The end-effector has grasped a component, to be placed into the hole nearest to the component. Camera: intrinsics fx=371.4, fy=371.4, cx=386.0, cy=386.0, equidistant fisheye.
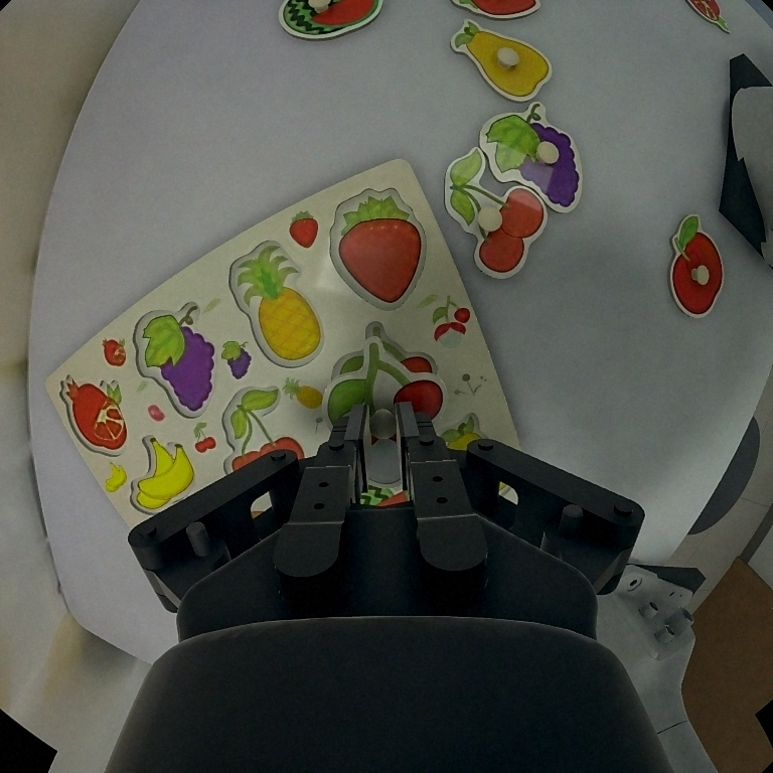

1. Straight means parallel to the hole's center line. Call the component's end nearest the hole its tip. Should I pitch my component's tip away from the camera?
Yes.
